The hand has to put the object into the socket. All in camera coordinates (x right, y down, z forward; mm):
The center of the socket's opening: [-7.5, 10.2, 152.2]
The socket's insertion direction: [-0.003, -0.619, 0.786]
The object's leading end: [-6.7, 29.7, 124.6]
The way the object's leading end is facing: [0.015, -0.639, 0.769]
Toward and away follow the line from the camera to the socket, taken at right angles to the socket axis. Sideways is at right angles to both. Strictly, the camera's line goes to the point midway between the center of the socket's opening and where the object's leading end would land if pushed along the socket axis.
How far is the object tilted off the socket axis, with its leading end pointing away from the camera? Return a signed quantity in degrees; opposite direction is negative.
-1.5

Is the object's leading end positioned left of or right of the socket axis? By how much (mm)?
Right, 0.6 mm

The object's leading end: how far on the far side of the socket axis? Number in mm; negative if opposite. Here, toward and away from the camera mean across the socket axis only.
-1.8

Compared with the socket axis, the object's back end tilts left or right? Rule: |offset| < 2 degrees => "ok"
ok
